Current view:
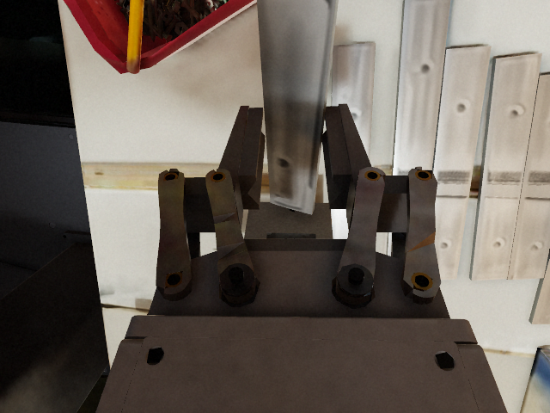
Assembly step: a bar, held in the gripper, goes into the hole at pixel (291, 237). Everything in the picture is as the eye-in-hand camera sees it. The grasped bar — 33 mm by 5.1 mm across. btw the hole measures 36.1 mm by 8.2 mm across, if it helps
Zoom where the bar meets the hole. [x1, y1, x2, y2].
[170, 20, 460, 310]
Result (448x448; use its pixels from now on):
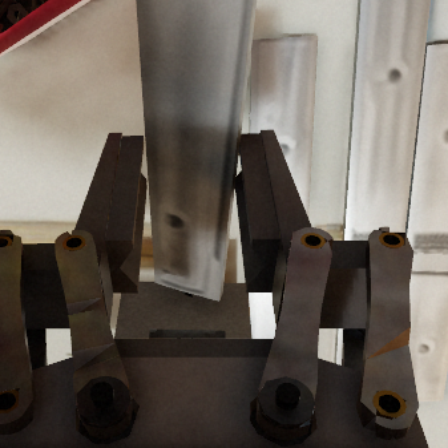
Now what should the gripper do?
Tilt the bar's back end 9° farther from the camera, pivoting on its leading end. Roll it 17° counterclockwise, as seen from its back end. Move the bar 19 mm closer to the camera. Then push it straight in.
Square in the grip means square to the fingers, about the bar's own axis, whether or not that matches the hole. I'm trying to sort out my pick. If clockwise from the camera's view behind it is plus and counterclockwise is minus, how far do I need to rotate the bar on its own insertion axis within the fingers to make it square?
-19°
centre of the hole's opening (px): x=187, y=336
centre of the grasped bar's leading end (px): x=187, y=288
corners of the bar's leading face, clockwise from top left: x=157, y=275, x=222, y=293, x=219, y=301, x=154, y=283
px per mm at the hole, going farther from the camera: 1.6
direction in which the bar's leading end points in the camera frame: [0.03, 0.58, 0.82]
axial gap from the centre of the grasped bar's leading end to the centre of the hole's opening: 13 mm
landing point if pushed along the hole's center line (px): x=188, y=306
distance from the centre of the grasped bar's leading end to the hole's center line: 19 mm
